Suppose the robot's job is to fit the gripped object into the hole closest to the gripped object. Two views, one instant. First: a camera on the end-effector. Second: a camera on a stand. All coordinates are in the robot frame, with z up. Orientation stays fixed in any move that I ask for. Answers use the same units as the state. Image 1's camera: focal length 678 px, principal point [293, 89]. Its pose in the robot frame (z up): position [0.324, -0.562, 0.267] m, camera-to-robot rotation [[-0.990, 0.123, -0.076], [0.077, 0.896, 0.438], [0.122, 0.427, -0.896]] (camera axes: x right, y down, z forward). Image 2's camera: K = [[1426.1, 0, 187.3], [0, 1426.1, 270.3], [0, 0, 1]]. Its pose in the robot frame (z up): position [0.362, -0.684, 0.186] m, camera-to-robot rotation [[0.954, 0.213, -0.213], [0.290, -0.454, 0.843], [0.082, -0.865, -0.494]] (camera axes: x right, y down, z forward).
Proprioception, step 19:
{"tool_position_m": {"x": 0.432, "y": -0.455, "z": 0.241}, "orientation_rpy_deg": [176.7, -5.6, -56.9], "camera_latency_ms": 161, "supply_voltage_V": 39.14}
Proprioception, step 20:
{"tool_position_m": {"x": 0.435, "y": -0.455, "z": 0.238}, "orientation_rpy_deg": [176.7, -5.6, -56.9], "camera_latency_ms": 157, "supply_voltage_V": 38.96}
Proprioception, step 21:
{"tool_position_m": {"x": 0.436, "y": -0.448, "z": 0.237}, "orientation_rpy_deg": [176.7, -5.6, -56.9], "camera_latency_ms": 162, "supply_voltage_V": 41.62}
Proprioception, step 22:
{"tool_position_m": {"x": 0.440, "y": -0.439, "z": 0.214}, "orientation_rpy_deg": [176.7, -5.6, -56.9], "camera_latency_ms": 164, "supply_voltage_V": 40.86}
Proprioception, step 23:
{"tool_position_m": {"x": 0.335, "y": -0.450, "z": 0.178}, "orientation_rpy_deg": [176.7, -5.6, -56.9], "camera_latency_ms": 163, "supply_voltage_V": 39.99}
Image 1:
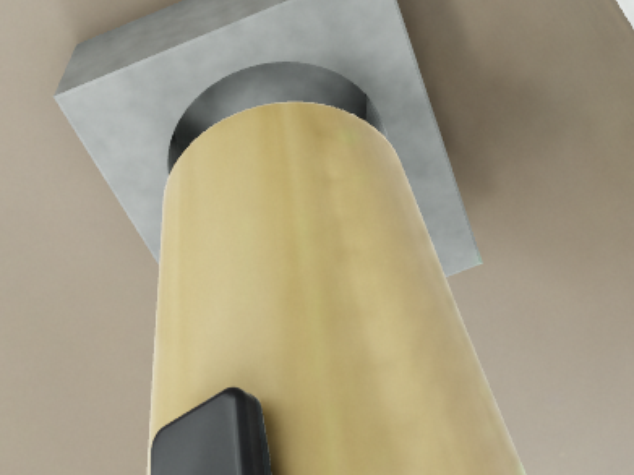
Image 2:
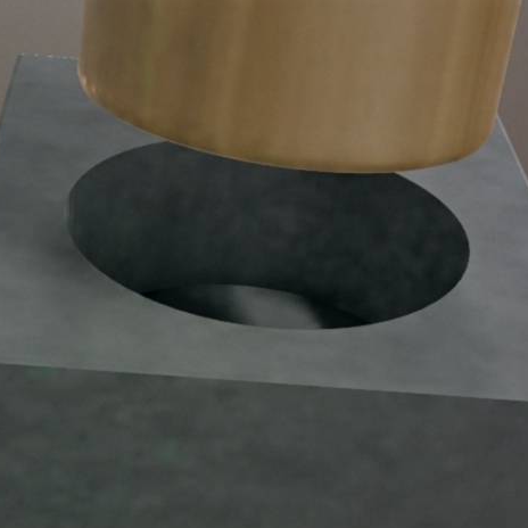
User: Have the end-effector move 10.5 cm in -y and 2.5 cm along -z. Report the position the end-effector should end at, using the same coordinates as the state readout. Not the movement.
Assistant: {"x": 0.335, "y": -0.555, "z": 0.153}

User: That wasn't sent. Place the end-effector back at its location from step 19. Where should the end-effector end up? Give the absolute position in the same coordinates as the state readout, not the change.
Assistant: {"x": 0.432, "y": -0.455, "z": 0.241}

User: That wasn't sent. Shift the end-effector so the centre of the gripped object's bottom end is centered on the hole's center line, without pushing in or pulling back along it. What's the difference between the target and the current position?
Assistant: {"x": -0.001, "y": 0.004, "z": 0.000}
